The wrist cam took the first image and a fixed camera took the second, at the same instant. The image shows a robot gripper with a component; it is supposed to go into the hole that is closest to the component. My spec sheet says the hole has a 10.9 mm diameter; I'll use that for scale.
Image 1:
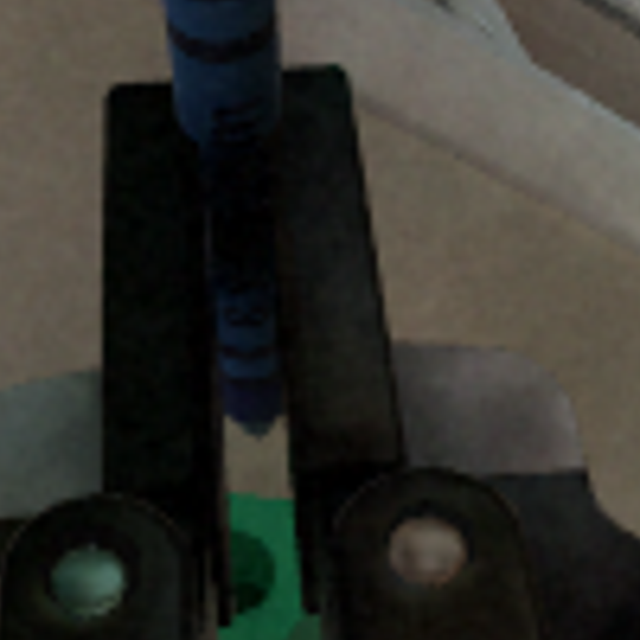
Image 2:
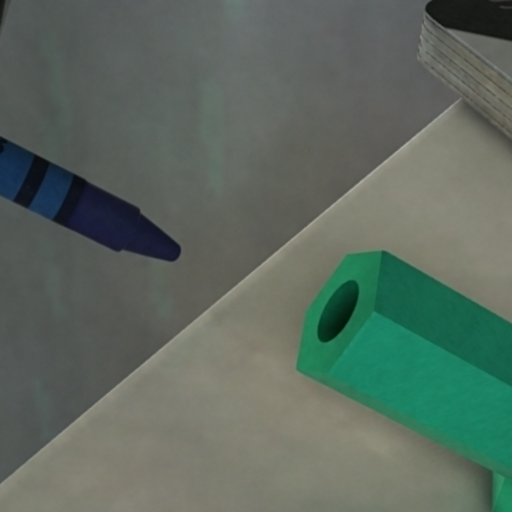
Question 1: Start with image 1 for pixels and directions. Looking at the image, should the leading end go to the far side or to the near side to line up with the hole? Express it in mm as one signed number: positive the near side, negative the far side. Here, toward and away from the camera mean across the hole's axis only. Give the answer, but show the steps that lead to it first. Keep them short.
Image 1: leading end at [257, 429], hole at [230, 572]
Image 2: leading end at [179, 255], hole at [337, 311]
Let g be the gap along the axis, d the offset away from image 1's camera, and s the offset to the right in image 1
s ≈ 4.8 mm
In image 1 it looks 15.1 mm out along the axis: 0.3 g + 0.95 d - 0.04 s = 15.1
In image 2 it looks 26.0 mm out along the axis: 0.92 g + 0.23 d + 0.33 s = 26.0
Solving: g = 24.4 mm, d = 8.4 mm
=> 8.4
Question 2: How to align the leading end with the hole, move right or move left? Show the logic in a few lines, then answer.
Leading end at [257, 429], hole at [230, 572]
Gap along the axis ≈ 24.5 mm
Pushed straight in, it lands at [262, 504]
Its miss has a component of 39.2 px right
Scale that way ≈ 8.17 px/mm
Offset = 39.2 / 8.17 = 4.8 mm
=> Left
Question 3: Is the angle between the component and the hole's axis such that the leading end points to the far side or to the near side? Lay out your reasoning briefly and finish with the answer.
If it were straight, the component would be seen about 23° from end-on
It's seen about 24° from end-on
Its rear end leans 24 - 23 = 1° to the far side, so its leading end points to the near side
=> Near side
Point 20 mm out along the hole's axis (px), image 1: [222, 518]
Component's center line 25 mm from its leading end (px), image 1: [248, 321]
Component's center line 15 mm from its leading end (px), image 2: [94, 213]
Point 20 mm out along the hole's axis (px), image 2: [230, 253]
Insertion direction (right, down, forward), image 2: [0.84, 0.42, 0.33]
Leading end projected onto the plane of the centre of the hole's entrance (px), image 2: [307, 323]
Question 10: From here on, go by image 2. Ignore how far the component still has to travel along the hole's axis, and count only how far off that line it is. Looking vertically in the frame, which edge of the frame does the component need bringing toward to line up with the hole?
The top edge
